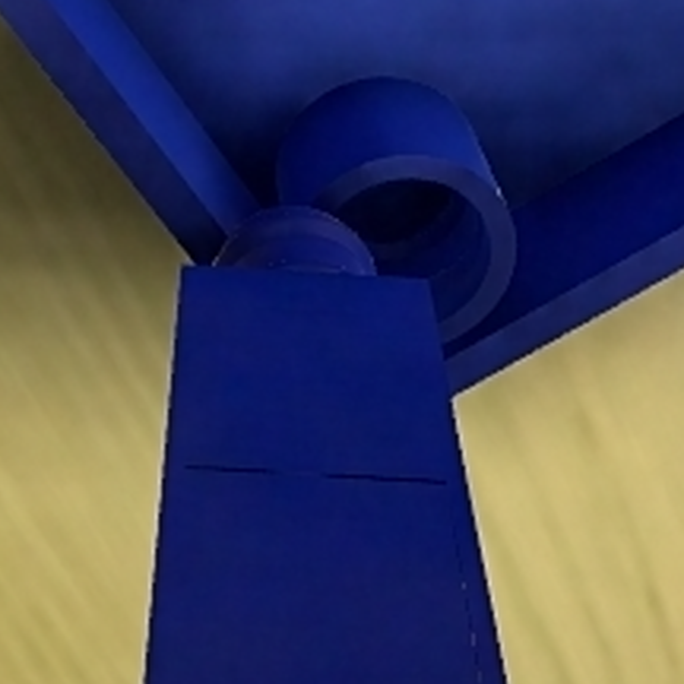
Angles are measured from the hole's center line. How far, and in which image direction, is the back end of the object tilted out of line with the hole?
4° to the left

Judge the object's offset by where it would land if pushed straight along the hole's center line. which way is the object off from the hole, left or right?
left

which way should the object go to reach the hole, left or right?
right
